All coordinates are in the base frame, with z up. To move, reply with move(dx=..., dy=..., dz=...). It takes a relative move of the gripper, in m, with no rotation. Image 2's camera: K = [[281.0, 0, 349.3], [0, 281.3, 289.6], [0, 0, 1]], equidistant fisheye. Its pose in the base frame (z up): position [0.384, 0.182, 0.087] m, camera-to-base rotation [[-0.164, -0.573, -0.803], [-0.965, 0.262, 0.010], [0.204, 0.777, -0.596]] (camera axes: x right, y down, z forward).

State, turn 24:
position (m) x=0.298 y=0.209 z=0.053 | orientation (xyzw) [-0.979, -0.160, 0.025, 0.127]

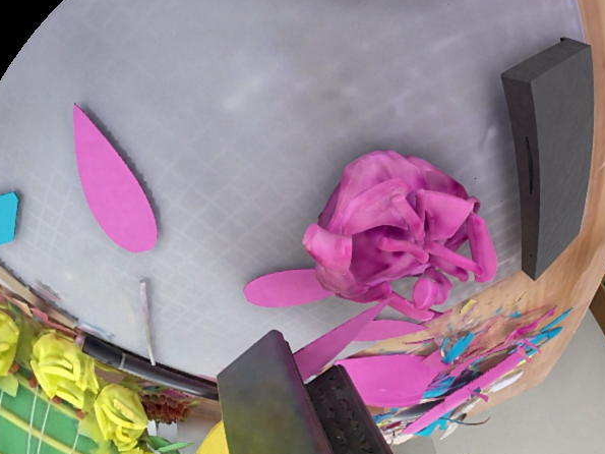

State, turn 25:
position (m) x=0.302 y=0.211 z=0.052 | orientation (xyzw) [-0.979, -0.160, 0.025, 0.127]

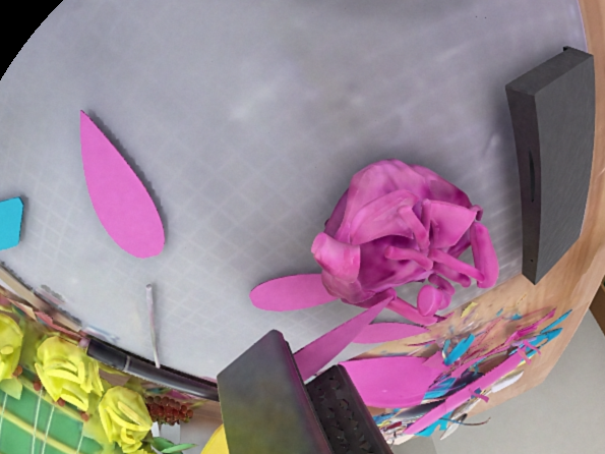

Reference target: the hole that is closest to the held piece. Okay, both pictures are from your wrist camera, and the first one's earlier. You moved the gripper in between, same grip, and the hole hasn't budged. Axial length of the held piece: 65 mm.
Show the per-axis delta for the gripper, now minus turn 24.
x=0.004 y=0.002 z=-0.001

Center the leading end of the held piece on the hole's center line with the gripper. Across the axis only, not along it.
move(dx=-0.004, dy=-0.001, dz=-0.003)

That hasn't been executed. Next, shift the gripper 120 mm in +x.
move(dx=0.120, dy=0.000, dz=0.000)
